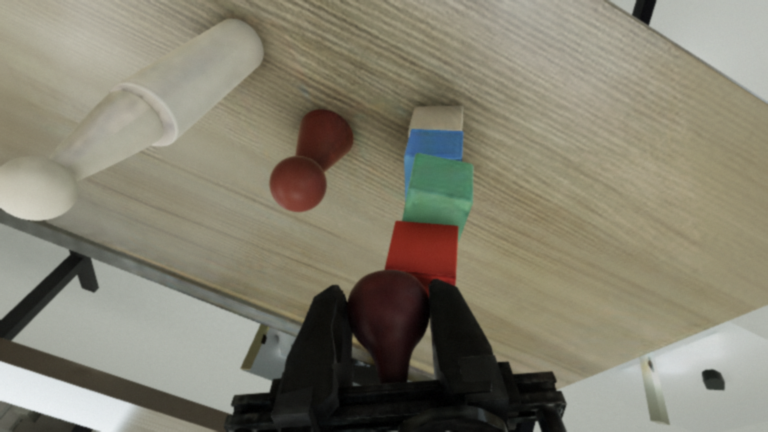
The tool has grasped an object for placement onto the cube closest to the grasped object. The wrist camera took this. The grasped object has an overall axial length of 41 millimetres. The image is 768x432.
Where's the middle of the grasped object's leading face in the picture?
x=387, y=290
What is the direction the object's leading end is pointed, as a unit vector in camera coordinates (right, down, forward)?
[-0.05, -0.69, 0.72]
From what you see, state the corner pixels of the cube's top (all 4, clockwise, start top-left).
x=383, y=269, x=456, y=275, x=453, y=316, x=389, y=309
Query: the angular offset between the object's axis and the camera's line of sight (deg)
56 deg
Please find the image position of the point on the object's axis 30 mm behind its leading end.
x=392, y=361
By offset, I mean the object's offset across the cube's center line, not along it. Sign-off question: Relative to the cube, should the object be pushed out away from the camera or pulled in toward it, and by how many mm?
Out away from the camera, 6.9 mm
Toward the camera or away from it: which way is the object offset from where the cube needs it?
Toward
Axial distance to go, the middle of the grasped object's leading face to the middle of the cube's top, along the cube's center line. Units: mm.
6.1 mm
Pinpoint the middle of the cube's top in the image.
x=420, y=293
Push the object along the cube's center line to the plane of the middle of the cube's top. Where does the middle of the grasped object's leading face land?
x=389, y=278
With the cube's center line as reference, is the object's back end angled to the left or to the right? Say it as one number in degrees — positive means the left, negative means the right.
-13
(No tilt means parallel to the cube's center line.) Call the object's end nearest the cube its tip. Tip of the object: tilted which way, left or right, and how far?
13° to the left
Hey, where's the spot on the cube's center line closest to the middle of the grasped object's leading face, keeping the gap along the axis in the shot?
x=418, y=305
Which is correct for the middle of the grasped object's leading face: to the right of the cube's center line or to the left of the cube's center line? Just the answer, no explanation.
left
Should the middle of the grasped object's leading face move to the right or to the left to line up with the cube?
right
